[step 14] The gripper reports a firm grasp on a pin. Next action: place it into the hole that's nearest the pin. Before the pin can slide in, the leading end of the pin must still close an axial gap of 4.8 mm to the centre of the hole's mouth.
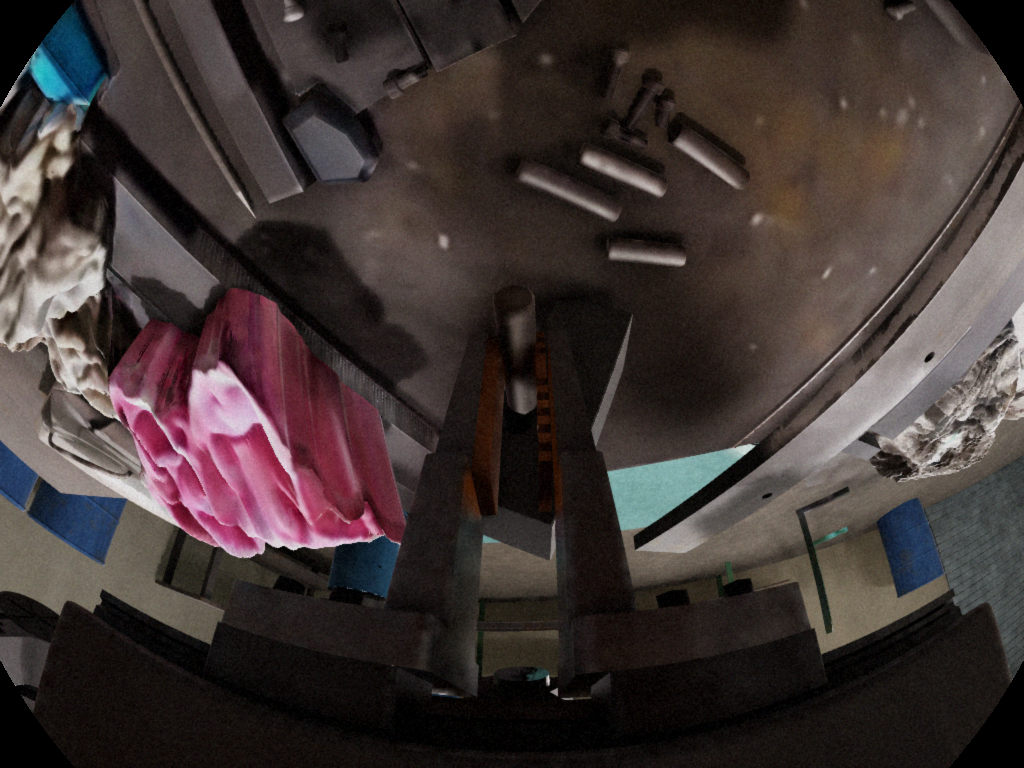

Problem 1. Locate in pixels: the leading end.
(523, 410)

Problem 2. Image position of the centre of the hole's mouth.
(517, 421)

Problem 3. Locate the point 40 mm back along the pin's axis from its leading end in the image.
(514, 310)

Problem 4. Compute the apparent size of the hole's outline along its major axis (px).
32 px

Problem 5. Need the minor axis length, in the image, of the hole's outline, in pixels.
25 px

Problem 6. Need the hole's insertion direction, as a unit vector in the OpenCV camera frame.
[0.07, 0.67, 0.74]

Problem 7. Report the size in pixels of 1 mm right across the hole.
3.4

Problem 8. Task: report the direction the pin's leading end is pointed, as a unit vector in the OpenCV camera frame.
[0.07, 0.57, 0.82]

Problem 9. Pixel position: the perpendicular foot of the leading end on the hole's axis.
(517, 411)

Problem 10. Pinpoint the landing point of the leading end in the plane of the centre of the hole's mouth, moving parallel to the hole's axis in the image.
(524, 420)

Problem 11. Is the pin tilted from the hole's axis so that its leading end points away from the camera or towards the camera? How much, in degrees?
away, 7°

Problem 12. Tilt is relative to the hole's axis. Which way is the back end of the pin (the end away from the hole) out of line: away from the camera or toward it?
Toward it
